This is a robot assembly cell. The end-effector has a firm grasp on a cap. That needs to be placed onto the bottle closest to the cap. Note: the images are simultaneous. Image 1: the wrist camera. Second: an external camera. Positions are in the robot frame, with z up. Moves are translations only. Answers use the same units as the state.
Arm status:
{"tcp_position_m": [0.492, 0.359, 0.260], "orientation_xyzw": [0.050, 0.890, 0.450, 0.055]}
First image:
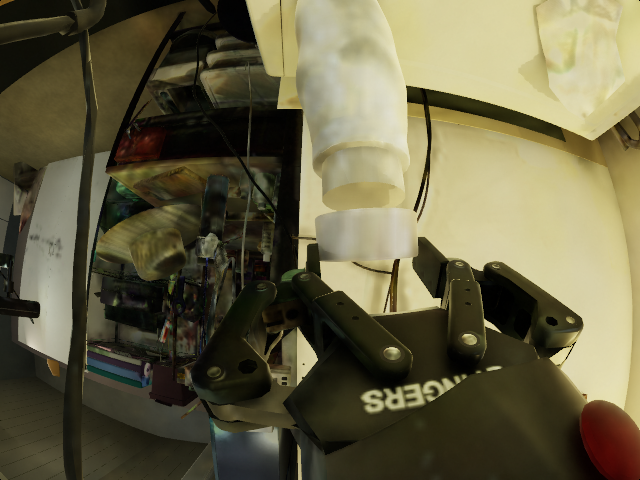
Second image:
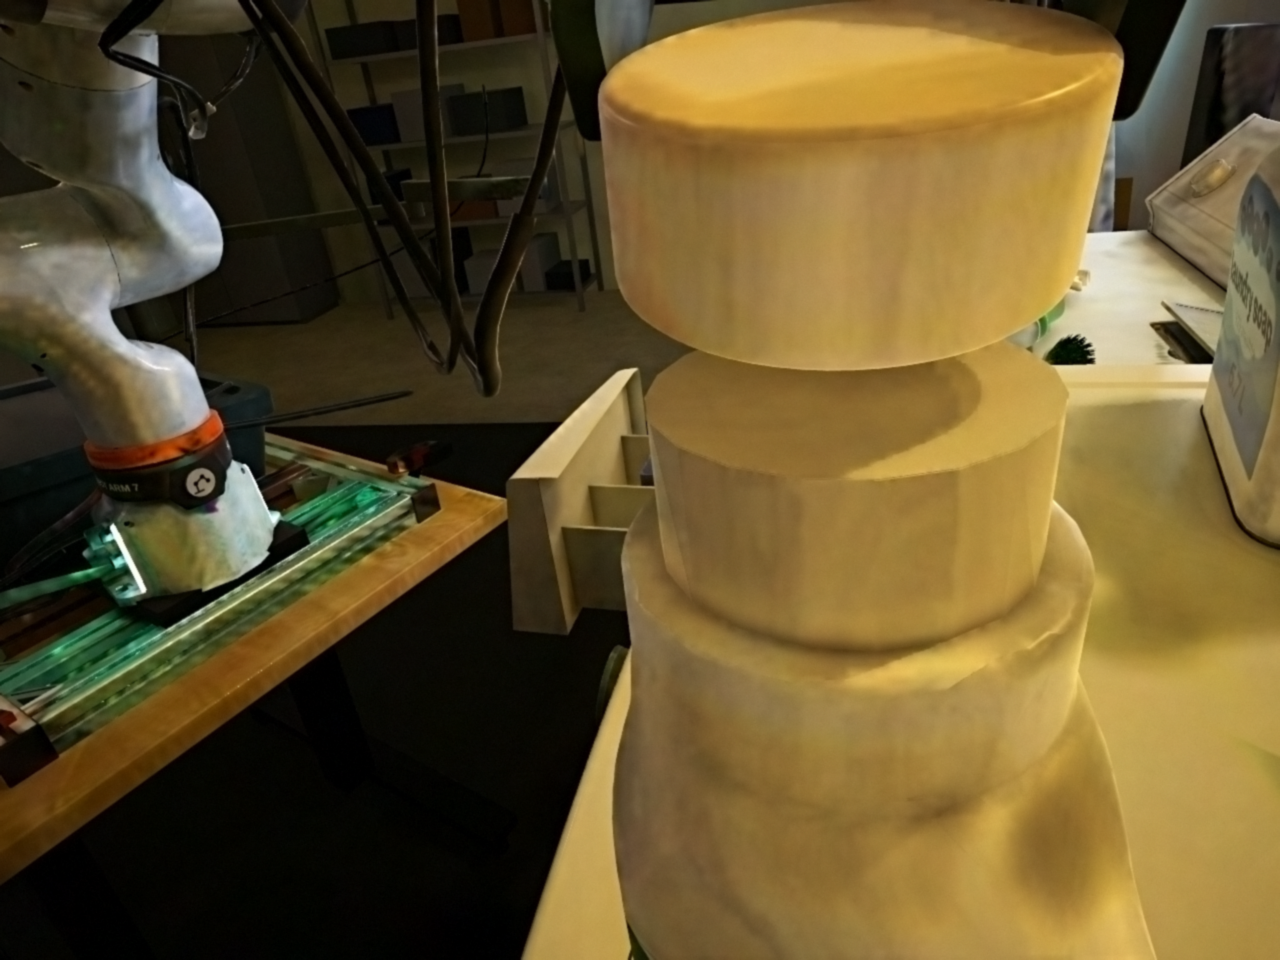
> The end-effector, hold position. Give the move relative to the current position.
[0.000, 0.000, 0.000]
